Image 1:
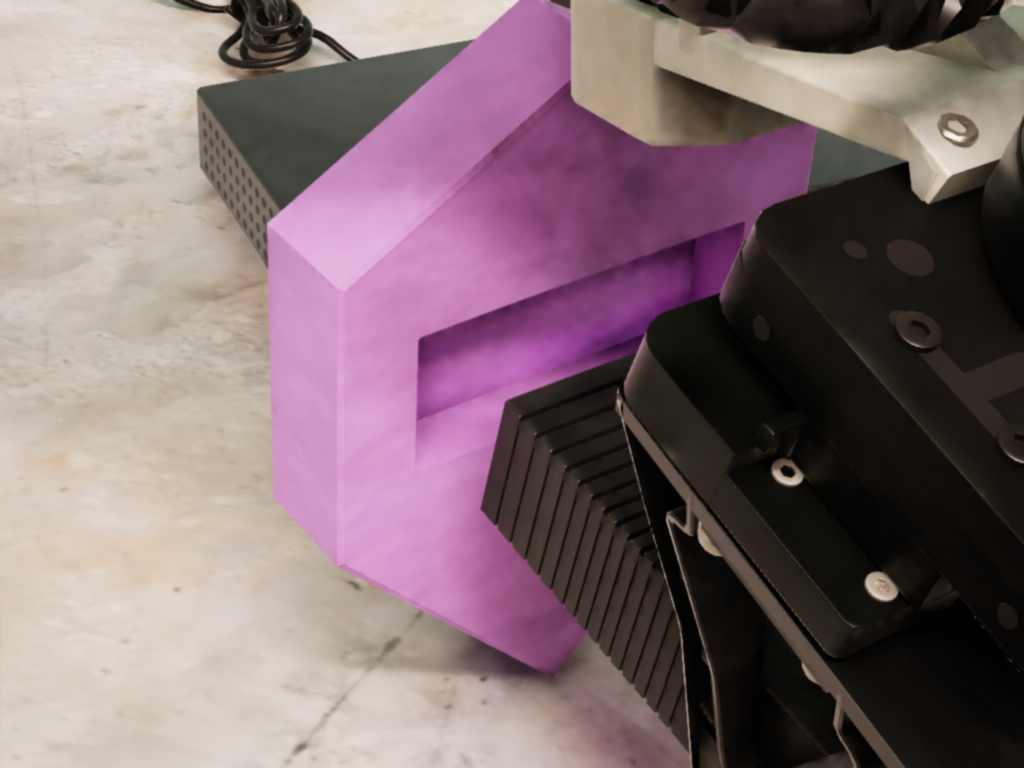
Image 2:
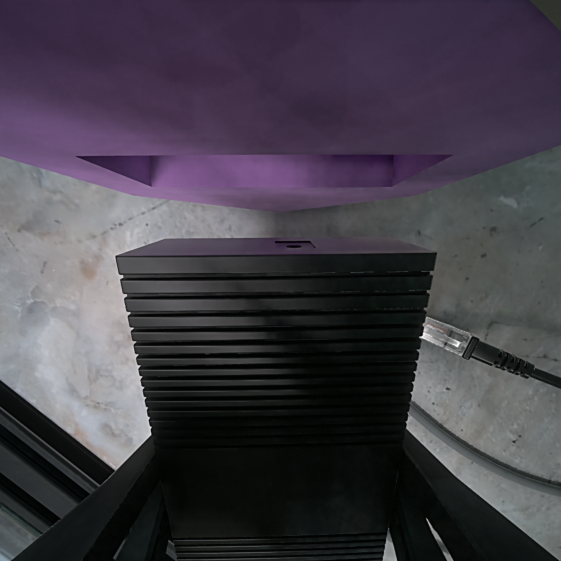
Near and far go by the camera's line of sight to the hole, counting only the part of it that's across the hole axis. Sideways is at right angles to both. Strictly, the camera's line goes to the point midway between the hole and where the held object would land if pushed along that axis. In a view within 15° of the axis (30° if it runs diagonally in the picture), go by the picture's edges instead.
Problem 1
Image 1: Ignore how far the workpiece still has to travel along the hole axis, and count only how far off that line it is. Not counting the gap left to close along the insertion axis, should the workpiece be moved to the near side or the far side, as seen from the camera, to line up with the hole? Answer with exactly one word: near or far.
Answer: near

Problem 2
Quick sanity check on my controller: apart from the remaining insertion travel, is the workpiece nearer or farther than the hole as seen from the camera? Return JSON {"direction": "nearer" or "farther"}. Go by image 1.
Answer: {"direction": "farther"}

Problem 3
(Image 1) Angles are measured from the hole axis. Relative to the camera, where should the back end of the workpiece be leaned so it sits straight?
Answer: Toward the camera

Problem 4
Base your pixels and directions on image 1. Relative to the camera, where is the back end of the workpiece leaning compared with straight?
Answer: Away from the camera

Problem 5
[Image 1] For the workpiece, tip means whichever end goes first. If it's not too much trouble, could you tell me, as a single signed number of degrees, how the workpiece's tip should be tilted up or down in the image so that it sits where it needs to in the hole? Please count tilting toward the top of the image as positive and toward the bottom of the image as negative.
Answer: -5°

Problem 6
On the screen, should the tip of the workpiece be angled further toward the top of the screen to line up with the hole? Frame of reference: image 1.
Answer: No

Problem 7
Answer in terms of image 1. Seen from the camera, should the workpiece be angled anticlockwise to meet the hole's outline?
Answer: Yes

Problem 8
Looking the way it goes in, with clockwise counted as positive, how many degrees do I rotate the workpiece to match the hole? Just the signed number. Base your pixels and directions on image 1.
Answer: -2
